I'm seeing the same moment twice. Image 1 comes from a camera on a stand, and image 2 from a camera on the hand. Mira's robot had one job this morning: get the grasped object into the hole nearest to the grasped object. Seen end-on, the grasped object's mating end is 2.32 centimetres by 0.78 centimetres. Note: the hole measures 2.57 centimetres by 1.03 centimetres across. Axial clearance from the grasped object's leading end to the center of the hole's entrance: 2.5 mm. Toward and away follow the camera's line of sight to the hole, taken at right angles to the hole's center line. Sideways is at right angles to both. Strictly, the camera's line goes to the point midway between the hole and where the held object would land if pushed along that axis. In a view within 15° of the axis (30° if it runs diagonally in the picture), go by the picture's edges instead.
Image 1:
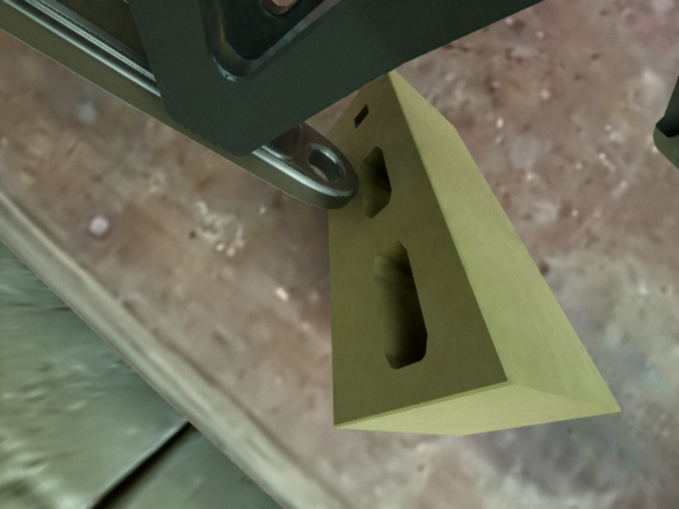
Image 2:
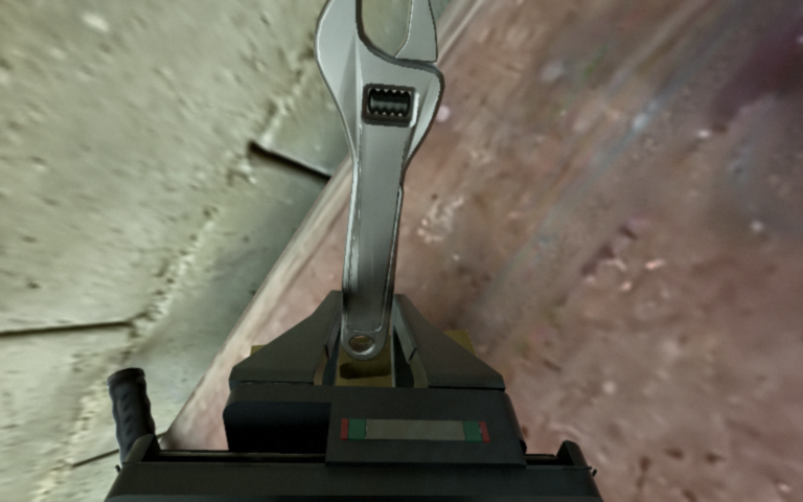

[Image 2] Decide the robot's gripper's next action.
Tilt the grasped object's rear end 4.4° left, pivoting on its leading end. Turn it 5.0° counterclockwise, as seen from its rear end. Move the grasped object 2 mm right and 5 mm toward the camera. Then push it straight in.
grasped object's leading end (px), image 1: [355, 192]
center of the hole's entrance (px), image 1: [373, 180]
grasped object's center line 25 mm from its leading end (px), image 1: [274, 141]
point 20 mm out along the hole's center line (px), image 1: [312, 141]
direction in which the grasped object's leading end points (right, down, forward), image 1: [0.80, 0.40, 0.44]
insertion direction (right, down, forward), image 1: [0.80, 0.35, 0.49]
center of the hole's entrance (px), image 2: [366, 369]
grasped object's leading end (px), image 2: [361, 357]
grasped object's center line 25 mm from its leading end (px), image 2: [365, 319]
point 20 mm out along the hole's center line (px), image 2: [366, 339]
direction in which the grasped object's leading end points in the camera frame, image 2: [-0.12, 0.84, 0.53]
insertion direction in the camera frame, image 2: [-0.04, 0.83, 0.55]
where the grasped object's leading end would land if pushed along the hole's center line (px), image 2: [361, 361]
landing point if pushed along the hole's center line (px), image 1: [361, 196]
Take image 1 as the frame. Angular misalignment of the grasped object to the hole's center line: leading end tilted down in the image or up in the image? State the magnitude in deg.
1.5° down
